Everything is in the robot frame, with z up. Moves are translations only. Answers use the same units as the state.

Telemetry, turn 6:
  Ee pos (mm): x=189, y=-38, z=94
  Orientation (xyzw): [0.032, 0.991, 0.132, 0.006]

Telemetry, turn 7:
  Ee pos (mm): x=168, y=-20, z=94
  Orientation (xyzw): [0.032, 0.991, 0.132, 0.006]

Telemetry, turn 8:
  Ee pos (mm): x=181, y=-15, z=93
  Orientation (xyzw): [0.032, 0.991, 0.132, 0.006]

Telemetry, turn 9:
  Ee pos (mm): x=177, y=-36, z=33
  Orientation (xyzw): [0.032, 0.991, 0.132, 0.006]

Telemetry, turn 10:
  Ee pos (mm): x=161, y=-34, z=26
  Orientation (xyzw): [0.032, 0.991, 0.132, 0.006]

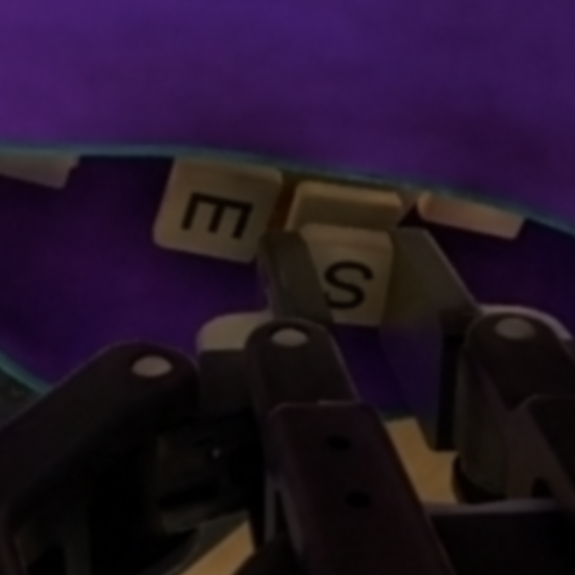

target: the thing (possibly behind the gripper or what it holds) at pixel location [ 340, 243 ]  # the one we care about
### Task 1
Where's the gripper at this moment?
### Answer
x=161, y=-34, z=26
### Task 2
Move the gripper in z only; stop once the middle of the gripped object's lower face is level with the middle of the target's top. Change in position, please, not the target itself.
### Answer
x=0, y=0, z=-5
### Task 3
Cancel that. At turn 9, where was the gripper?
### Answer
x=177, y=-36, z=33
